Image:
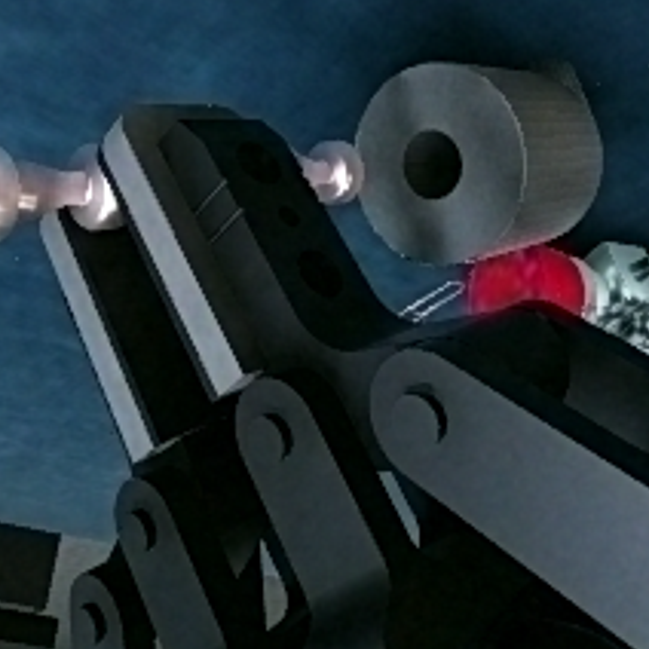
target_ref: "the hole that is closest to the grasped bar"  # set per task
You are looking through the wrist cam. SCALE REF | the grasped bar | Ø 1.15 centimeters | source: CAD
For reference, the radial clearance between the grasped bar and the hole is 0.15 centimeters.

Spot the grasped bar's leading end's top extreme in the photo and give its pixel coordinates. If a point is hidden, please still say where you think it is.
[339, 140]

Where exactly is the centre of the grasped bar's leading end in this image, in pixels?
[341, 171]

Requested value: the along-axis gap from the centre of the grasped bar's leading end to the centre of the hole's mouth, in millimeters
24 mm

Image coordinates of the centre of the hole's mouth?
[431, 164]

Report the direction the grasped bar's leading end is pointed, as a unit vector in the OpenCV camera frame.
[0.61, -0.03, 0.79]

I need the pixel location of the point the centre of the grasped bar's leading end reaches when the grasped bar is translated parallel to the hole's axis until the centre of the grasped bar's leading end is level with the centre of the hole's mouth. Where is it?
[416, 165]

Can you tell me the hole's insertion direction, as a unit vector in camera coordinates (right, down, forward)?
[0.61, -0.04, 0.79]

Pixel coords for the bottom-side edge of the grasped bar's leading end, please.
[343, 203]

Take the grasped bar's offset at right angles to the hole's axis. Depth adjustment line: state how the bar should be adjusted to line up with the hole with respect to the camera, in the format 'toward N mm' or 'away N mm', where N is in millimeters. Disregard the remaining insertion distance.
toward 4 mm

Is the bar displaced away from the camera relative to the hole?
Yes

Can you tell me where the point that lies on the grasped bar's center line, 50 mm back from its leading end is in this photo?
[98, 186]

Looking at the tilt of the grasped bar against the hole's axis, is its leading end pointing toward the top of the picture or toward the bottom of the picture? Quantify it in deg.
Down, 1°

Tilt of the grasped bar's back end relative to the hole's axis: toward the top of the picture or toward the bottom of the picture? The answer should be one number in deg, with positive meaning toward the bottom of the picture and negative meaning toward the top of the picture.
-1

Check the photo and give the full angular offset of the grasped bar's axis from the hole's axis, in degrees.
1°
